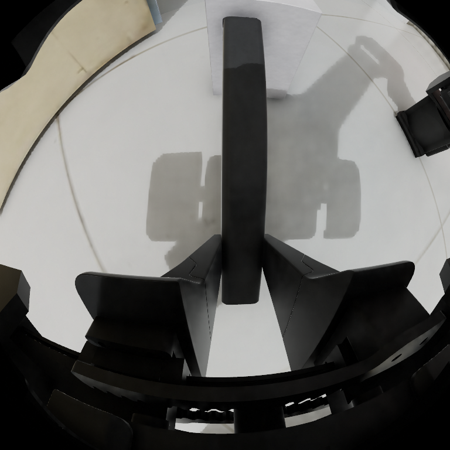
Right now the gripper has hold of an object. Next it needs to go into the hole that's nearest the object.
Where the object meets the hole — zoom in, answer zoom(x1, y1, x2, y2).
zoom(130, 0, 320, 190)
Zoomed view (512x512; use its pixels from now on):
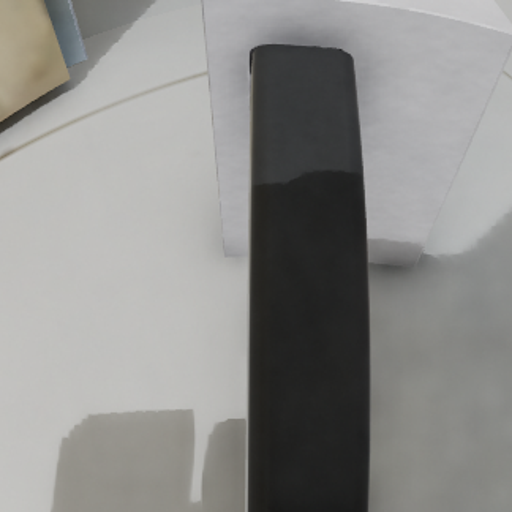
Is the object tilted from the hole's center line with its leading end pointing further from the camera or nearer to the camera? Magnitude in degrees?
nearer, 15°
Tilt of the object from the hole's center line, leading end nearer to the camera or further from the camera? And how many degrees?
nearer, 15°
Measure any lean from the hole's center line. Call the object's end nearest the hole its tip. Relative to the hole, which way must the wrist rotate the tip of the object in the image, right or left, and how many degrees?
Left, 2 degrees
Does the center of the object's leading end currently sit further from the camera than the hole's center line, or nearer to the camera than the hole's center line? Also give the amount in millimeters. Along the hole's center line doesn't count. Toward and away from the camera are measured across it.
nearer, 6 mm
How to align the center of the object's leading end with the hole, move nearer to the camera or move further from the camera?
further
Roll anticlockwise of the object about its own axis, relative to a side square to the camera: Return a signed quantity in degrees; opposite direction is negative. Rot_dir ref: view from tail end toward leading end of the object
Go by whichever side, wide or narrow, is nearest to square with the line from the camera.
-7
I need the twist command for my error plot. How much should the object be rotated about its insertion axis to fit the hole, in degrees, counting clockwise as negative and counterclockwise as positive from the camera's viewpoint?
3°
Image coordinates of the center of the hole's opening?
(298, 83)
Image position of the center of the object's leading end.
(299, 74)
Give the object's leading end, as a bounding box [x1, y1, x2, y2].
[249, 41, 356, 105]
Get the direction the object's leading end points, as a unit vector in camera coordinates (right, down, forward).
[0.01, -0.97, -0.23]
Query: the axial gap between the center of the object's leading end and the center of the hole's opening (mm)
5 mm
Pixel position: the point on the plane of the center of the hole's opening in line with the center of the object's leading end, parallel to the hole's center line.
(299, 66)
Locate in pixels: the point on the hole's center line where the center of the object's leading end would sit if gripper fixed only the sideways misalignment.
(299, 91)
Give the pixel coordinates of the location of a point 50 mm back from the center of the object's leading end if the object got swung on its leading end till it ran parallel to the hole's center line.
(309, 203)
